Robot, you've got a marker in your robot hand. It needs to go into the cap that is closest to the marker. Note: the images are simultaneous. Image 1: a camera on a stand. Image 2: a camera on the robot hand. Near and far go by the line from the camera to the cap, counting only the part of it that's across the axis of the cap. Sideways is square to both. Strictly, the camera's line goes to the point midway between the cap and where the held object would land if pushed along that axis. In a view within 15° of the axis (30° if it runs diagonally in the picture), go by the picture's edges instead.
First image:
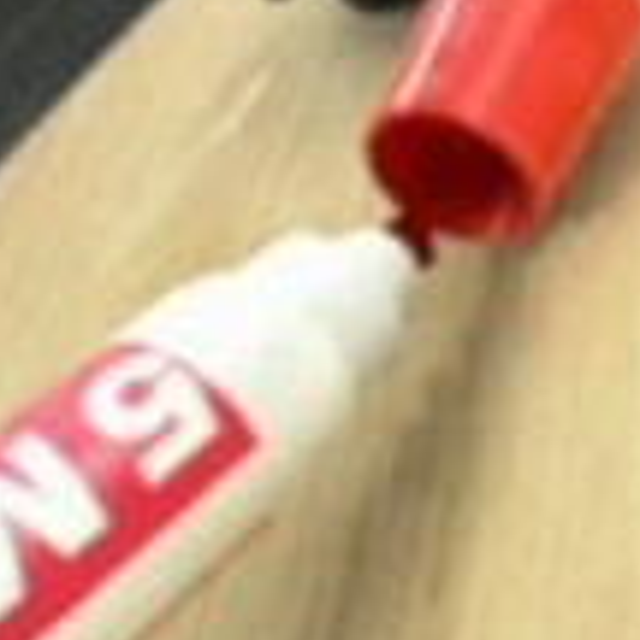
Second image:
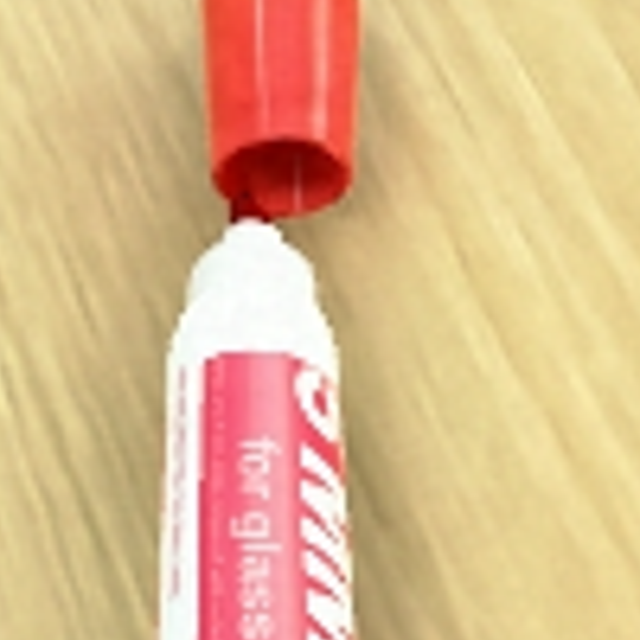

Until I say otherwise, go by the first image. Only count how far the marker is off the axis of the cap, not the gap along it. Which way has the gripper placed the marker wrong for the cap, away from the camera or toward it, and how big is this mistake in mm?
Away from the camera, 4.3 mm.
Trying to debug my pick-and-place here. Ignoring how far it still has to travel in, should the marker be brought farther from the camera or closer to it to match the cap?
Closer
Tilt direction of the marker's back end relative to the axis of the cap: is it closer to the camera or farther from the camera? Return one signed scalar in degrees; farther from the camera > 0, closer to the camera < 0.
-6
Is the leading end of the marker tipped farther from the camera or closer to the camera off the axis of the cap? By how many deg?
farther, 6 degrees
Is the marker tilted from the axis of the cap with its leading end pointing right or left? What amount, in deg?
right, 14 degrees
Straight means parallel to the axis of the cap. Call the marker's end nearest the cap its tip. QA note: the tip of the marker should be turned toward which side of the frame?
Left
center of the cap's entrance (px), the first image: (448, 178)
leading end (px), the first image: (423, 221)
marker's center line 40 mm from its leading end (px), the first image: (82, 512)
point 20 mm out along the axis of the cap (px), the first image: (341, 366)
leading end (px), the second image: (244, 200)
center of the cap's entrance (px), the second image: (282, 178)
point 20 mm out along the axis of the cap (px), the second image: (284, 341)
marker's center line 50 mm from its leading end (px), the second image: (247, 560)
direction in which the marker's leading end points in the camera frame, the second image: [-0.04, -0.71, 0.70]
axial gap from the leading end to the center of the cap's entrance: 1.7 mm
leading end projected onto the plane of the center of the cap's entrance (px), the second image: (244, 187)
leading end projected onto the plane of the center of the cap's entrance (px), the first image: (431, 206)
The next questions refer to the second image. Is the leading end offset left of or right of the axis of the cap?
left
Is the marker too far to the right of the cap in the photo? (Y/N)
N
